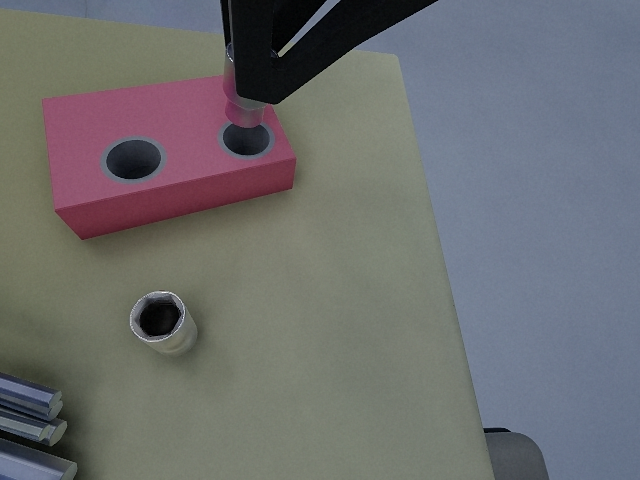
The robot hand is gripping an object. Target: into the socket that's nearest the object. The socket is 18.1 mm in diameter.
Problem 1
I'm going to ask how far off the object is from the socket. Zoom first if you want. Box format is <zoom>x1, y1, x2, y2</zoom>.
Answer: <zoom>200, 70, 300, 170</zoom>
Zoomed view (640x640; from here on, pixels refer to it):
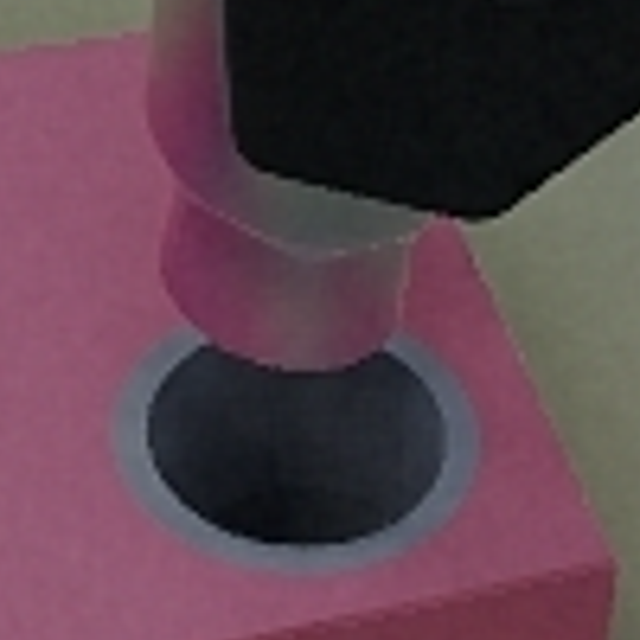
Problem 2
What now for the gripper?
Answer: Tilt the object's back end 9° left, pivoting on its leading end. Move the object 1 mm right and 4 mm toward the camera. Then guide it straight in.
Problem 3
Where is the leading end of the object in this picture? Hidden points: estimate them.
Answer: (282, 281)
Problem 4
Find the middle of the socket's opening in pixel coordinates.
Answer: (298, 432)
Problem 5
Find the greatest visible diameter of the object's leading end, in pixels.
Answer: 252 px
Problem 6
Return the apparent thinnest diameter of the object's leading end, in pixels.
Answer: 168 px
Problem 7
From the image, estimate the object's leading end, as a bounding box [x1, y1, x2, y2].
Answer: [159, 195, 403, 371]
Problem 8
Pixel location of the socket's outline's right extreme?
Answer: (446, 434)
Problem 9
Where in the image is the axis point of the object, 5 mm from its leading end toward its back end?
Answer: (293, 214)
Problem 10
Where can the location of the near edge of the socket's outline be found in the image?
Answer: (303, 547)
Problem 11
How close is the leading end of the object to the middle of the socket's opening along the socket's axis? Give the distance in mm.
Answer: 8 mm
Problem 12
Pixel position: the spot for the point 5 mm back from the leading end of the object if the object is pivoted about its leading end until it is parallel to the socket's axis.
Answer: (279, 213)
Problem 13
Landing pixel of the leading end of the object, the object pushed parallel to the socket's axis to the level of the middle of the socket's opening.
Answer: (287, 384)
